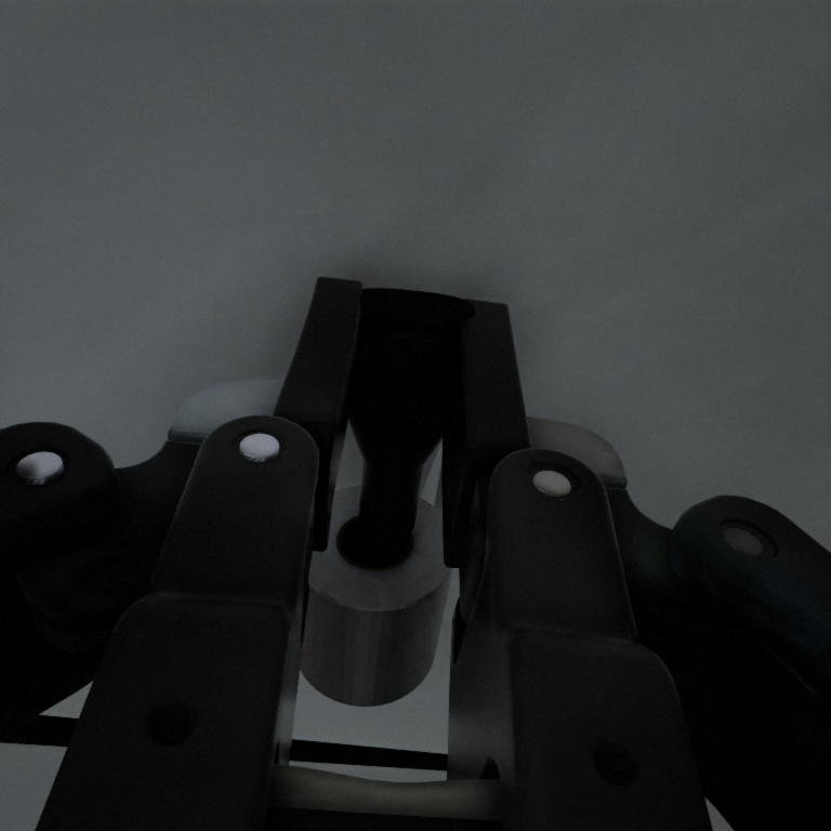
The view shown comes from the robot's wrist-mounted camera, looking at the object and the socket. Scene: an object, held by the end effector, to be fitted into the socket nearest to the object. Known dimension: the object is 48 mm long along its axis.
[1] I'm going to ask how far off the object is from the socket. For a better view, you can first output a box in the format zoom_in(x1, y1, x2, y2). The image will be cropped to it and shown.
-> zoom_in(280, 370, 530, 620)
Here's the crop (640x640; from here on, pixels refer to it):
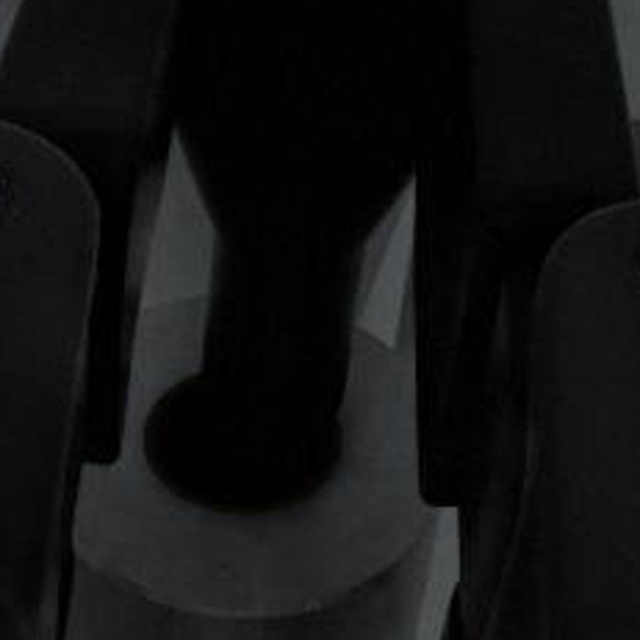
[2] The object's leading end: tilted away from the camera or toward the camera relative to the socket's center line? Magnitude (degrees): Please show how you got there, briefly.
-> If it were straight, the object would be seen about 43° from end-on
It's seen about 43° from end-on
Its back end leans 43 - 43 = 0°
So: 0°
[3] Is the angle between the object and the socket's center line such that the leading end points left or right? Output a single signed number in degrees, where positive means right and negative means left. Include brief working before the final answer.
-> Leading end at (272, 387)
30 mm back along its center line: (311, 67)
If it were straight, that would be at (307, 63)
The difference has a component of 3.9 px right
At about 15.66 px/mm, that's 3.9 / 15.66 = 0.2 mm
Its back end leans asin(0.2 / 30) = 0° that way
So: 0
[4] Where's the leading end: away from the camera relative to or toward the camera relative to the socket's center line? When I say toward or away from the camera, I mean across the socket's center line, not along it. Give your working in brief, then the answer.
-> Leading end at (272, 387), socket at (242, 436)
Gap along the axis ≈ 0.2 mm
Pushed straight in, it lands at (272, 389)
Its miss has a component of 49.9 px away from the camera
Scale that way ≈ 10.21 px/mm
Offset = 49.9 / 10.21 = 4.9 mm
So: away
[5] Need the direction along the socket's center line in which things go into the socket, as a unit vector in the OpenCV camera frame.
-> [-0.10, 0.78, 0.61]
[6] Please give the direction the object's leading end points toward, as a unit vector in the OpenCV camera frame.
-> [-0.11, 0.78, 0.62]
